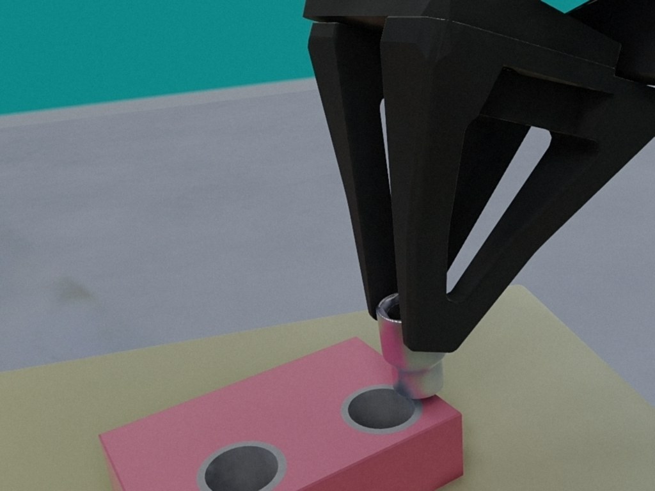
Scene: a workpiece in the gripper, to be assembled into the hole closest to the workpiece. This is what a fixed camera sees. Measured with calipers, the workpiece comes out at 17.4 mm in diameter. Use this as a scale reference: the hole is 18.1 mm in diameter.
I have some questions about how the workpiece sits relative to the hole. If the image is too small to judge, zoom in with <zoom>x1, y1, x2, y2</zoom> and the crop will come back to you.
<zoom>240, 221, 510, 491</zoom>
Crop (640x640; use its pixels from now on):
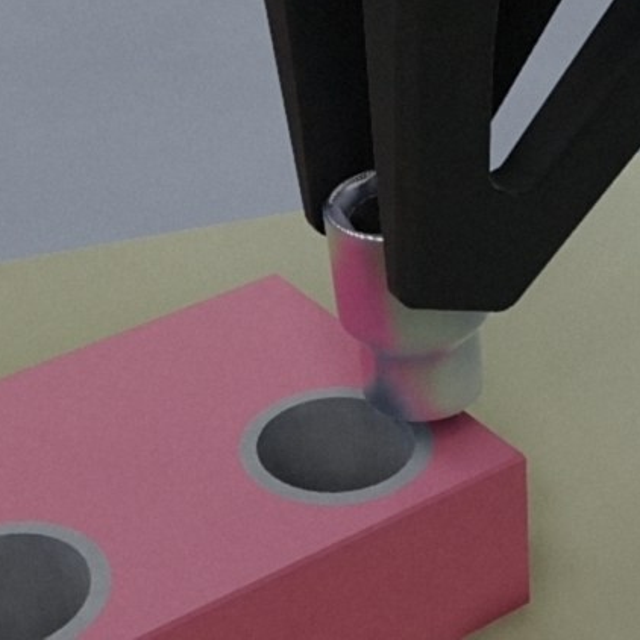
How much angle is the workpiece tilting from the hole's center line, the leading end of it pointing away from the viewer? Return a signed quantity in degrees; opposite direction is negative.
+2.0
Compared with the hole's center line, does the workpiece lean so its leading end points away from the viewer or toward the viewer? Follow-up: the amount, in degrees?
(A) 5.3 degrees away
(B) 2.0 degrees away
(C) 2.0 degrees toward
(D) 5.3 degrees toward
B
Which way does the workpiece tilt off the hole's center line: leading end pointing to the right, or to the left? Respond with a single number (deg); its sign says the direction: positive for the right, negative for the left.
+3.3
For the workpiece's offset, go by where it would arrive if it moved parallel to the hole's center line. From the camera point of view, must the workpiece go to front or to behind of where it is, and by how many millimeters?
To front, 5.5 mm
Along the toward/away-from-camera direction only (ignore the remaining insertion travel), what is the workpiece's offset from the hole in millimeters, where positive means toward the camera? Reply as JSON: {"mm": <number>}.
{"mm": -5.5}
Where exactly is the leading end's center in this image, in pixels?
[423, 384]
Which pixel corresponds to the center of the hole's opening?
[335, 442]
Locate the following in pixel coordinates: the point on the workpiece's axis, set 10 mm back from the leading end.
[414, 311]
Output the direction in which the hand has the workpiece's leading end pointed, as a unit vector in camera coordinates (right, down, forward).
[0.15, 0.90, 0.40]
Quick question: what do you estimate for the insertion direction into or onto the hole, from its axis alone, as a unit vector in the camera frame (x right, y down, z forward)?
[0.09, 0.92, 0.38]
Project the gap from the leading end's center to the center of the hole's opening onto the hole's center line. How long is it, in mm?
3.6 mm
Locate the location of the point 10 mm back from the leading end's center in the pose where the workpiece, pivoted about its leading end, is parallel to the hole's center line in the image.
[419, 309]
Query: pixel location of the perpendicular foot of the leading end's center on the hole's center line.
[333, 416]
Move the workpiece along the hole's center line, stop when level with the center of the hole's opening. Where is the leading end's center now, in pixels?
[424, 410]
